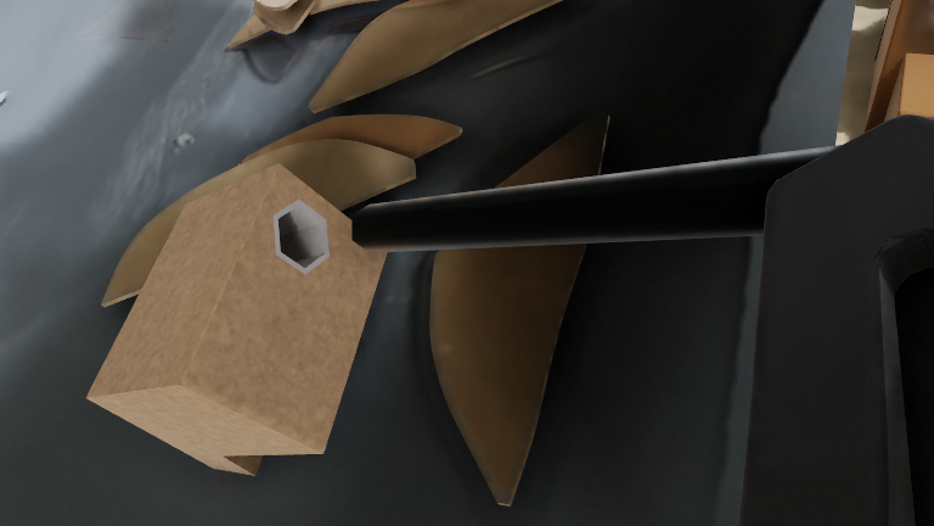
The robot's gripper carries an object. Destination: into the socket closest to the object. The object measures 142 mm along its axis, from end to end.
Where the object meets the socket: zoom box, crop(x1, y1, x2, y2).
crop(170, 80, 500, 410)
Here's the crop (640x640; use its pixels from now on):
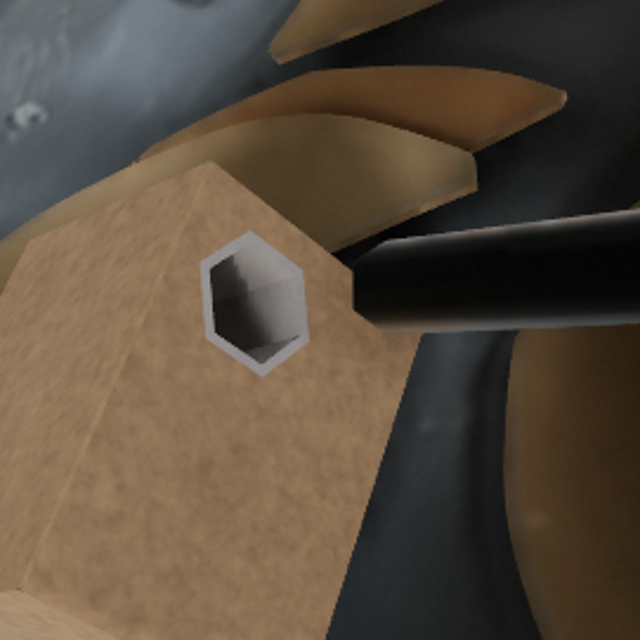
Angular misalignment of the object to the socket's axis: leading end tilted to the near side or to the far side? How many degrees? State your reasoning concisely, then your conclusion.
If it were straight, the object would be seen about 45° from end-on
It's seen about 37° from end-on
Its back end leans 45 - 37 = 8° to the near side, so its leading end points to the far side
Final answer: Far side, 8°
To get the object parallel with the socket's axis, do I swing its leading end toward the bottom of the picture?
Yes
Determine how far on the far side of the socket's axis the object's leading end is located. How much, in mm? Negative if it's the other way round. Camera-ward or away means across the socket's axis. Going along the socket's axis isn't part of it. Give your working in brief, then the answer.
Leading end at (382, 288), socket at (256, 303)
Gap along the axis ≈ 13.0 mm
Pushed straight in, it lands at (294, 315)
Its miss has a component of 32.6 px to the far side
Scale that way ≈ 7.67 px/mm
Offset = 32.6 / 7.67 = 4.3 mm
Final answer: +4.3
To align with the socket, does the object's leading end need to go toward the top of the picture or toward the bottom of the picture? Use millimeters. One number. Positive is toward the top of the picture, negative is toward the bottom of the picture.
+2.3
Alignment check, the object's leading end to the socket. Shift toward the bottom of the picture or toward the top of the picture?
Up
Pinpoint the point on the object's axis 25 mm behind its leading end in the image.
(564, 272)
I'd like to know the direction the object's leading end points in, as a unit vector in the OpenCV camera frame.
[-0.71, 0.02, 0.71]
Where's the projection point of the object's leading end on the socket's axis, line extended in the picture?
(343, 274)
